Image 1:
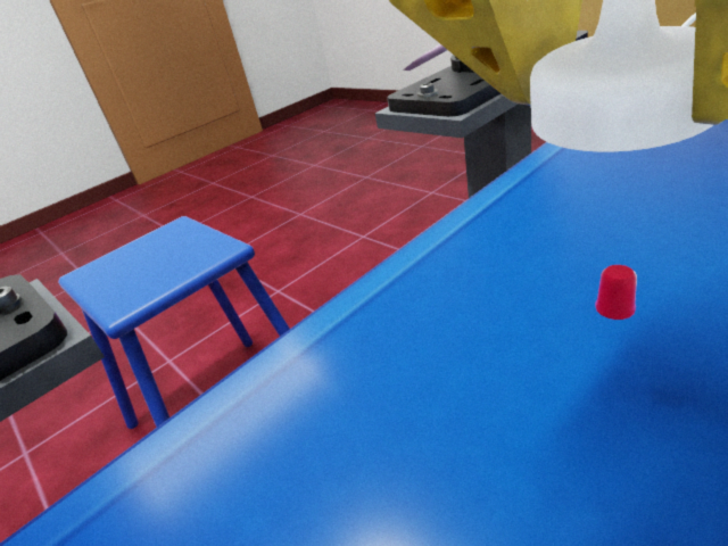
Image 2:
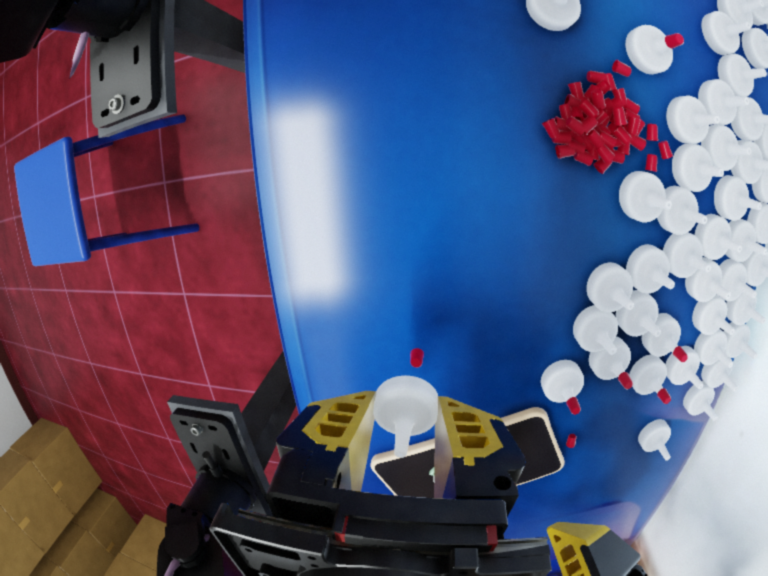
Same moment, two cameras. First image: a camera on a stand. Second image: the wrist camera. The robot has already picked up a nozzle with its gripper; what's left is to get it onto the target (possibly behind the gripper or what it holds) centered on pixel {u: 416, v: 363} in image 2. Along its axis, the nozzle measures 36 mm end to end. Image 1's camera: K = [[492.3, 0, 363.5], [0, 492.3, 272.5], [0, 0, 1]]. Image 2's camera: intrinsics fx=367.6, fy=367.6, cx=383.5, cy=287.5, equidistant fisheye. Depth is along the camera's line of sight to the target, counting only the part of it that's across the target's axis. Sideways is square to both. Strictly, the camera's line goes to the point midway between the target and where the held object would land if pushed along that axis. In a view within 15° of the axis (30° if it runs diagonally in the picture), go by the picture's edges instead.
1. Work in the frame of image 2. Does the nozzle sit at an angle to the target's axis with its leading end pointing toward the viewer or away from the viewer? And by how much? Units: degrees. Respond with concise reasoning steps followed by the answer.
Leading end at (406, 399)
30 mm back along its center line: (401, 444)
If it were straight, that would be at (401, 441)
The difference has a component of 3.0 px away from the viewer
At about 1.54 px/mm, that's 3.0 / 1.54 = 1.9 mm
Its tail end leans asin(1.9 / 30) = 4° that way, so its leading end points toward the viewer
Final answer: toward, 4°
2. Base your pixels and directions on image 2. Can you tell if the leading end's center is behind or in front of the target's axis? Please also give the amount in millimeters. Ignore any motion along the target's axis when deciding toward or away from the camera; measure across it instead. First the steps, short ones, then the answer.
Image 2: leading end at (406, 399), target at (416, 363)
Image 1: leading end at (620, 114), target at (619, 271)
Let g be the gap along the axis, d the offset away from image 2's camera, and s the offset to the right in image 2
s ≈ -3.1 mm
In image 2 it looks 18.9 mm out along the axis: 0.55 g + 0.84 d + 0.01 s = 18.9
In image 1 it looks 29.9 mm out along the axis: 0.83 g - 0.51 d - 0.24 s = 29.9
Solving: g = 34.9 mm, d = -0.3 mm
Final answer: in front, 0.3 mm
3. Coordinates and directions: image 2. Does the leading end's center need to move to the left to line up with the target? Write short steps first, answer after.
Leading end at (406, 399), target at (416, 363)
Gap along the axis ≈ 35.1 mm
Pushed straight on, it lands at (411, 362)
Its miss has a component of 5.4 px to the left
Scale that way ≈ 1.71 px/mm
Offset = 5.4 / 1.71 = 3.2 mm
Final answer: no
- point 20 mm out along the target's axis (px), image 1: (628, 190)
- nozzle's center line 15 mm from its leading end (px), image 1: (625, 30)
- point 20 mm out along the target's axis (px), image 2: (414, 383)
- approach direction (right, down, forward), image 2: [0.12, -0.37, 0.92]
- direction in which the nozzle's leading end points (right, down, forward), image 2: [0.12, -0.42, 0.90]
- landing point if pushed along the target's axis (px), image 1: (606, 266)
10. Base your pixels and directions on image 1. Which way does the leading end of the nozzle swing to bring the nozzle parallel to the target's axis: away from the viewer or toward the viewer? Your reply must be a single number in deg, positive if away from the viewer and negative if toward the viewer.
-3
